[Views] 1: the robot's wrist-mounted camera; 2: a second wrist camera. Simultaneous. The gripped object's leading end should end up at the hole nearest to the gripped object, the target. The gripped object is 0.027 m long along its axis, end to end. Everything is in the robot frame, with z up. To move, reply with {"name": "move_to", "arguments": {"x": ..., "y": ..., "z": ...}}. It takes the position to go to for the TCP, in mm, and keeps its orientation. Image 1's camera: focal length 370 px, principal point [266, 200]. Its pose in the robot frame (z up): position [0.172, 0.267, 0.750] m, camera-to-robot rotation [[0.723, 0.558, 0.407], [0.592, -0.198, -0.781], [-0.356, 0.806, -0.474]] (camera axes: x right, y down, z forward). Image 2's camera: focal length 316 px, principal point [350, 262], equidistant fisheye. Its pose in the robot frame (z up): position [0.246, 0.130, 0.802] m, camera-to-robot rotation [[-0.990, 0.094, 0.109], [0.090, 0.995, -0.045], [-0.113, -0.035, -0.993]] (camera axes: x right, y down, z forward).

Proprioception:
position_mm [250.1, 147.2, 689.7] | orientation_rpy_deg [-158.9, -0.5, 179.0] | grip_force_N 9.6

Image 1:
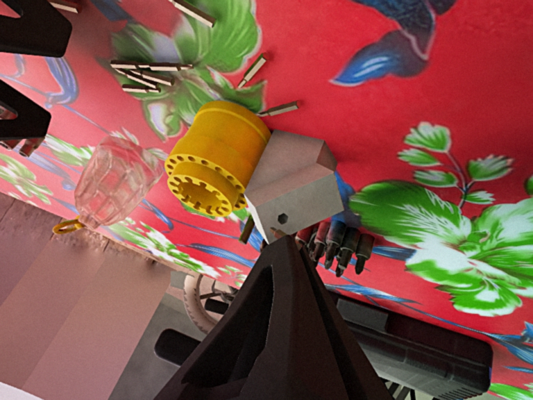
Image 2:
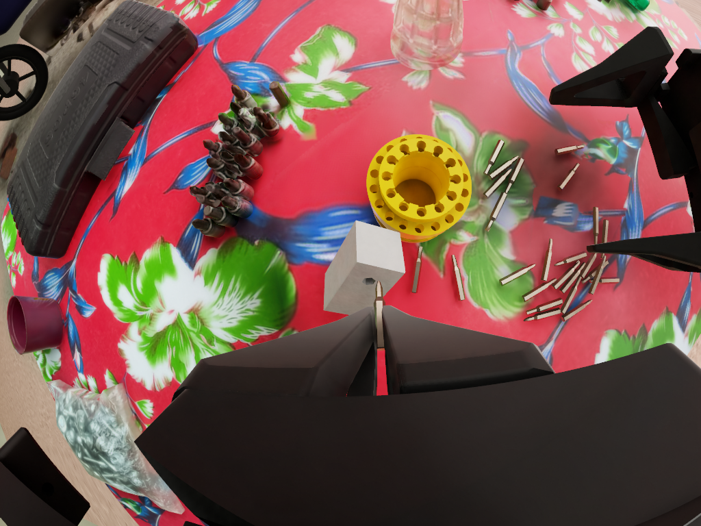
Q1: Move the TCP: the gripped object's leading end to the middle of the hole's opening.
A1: {"name": "move_to", "arguments": {"x": 254.4, "y": 147.0, "z": 681.6}}
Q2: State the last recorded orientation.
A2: [-158.9, -0.5, 179.0]
